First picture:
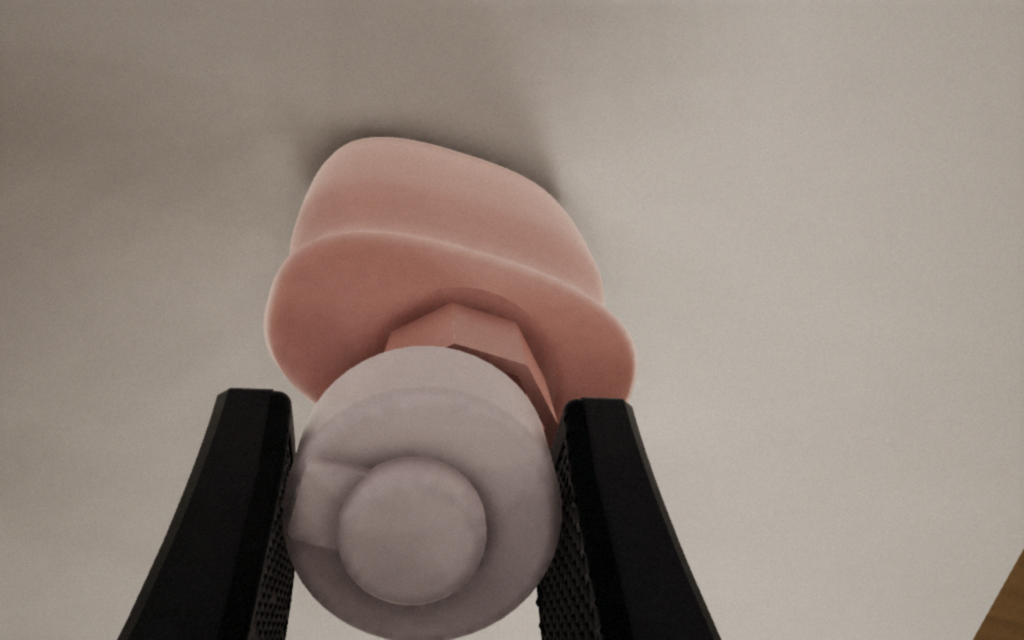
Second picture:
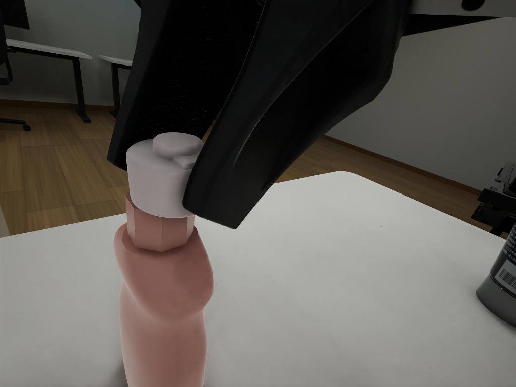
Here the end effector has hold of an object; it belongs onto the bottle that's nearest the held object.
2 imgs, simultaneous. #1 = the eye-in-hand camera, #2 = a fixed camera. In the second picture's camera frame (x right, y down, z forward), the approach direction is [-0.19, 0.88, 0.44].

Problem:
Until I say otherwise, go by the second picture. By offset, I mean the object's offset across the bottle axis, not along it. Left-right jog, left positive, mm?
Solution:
4.4 mm
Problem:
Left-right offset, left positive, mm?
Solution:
-4.4 mm
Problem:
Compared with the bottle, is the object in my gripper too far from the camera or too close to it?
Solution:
It's too close to the camera.
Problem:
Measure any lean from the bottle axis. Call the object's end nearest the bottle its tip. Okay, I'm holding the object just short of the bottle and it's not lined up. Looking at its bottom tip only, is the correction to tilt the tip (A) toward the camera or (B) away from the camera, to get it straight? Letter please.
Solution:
A
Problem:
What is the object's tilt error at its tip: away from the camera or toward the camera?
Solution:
The tip is off by 2° away from the camera.
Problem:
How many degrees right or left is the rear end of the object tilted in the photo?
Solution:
2° left.
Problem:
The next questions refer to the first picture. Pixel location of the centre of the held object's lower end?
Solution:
(424, 459)
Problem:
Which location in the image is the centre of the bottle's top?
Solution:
(462, 434)
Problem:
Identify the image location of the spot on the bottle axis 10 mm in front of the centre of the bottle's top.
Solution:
(466, 480)
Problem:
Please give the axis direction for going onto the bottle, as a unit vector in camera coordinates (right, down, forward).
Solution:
[-0.08, -0.32, 0.94]
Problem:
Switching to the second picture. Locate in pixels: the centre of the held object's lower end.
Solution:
(177, 195)
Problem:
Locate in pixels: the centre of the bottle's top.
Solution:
(162, 195)
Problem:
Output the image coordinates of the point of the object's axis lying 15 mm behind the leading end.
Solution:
(177, 149)
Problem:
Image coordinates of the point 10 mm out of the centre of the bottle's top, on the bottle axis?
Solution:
(162, 165)
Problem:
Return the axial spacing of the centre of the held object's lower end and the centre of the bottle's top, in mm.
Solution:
1.0 mm
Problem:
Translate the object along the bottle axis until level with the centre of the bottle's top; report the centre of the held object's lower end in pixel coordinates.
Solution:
(176, 198)
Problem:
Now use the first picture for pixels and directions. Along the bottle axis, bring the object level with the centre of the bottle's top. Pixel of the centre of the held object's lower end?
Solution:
(424, 455)
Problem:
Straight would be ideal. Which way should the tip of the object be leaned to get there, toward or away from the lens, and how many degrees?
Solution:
Toward the lens, 3°
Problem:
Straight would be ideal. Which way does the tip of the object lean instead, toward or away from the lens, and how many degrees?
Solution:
Away from the lens, 3°
